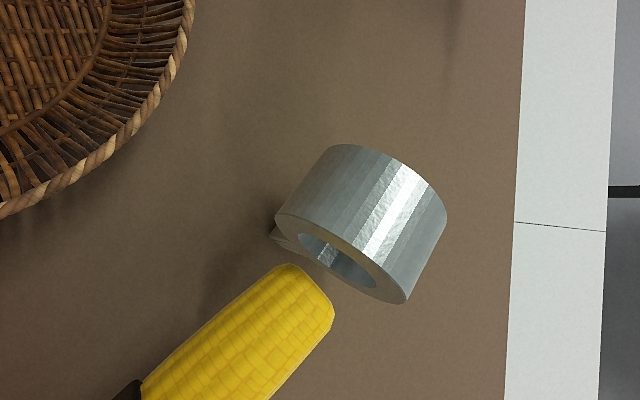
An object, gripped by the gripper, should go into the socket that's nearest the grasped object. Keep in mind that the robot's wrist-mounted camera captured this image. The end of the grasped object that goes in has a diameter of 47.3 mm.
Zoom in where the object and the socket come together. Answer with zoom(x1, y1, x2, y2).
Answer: zoom(210, 90, 520, 400)
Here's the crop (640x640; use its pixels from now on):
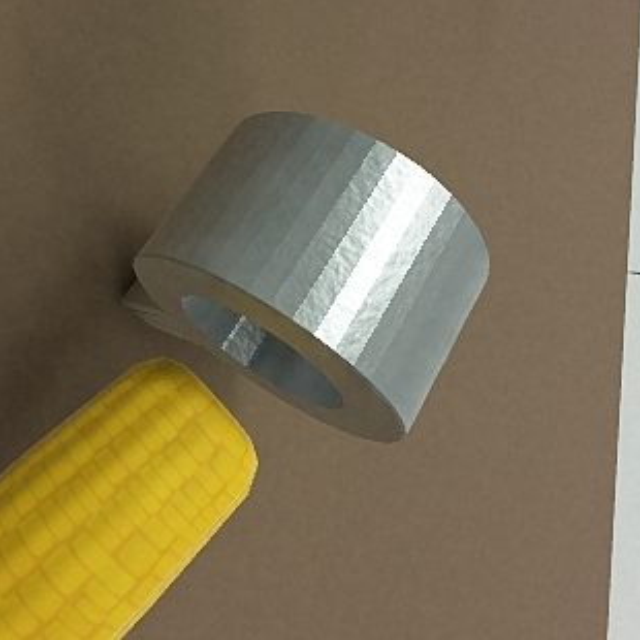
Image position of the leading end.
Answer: [217, 401]
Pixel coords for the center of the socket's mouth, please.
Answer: [259, 353]
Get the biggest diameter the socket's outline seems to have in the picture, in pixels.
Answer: 192 px
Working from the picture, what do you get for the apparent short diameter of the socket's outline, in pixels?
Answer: 42 px
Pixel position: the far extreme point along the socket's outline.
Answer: [248, 368]
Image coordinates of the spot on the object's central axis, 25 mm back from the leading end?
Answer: [147, 468]
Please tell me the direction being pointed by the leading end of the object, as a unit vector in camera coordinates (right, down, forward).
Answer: [0.73, -0.63, 0.25]
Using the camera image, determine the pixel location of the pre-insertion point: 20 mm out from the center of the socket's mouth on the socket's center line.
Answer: [218, 416]
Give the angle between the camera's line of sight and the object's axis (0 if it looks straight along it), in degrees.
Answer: 86°
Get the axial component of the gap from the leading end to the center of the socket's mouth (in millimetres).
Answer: 16.4 mm
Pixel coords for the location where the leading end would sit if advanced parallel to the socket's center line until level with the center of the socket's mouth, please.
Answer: [249, 351]
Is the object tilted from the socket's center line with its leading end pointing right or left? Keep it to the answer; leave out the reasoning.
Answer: Right
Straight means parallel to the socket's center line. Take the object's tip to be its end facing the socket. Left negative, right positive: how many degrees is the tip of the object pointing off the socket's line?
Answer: 13°
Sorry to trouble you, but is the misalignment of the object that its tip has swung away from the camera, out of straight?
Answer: No
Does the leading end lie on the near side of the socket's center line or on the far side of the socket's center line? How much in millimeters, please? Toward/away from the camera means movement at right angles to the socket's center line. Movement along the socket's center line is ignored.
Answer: Can't tell exactly from this view: probably between 1.0 mm to the far side and 12.0 mm to the far side. A closer look or another angle would help.
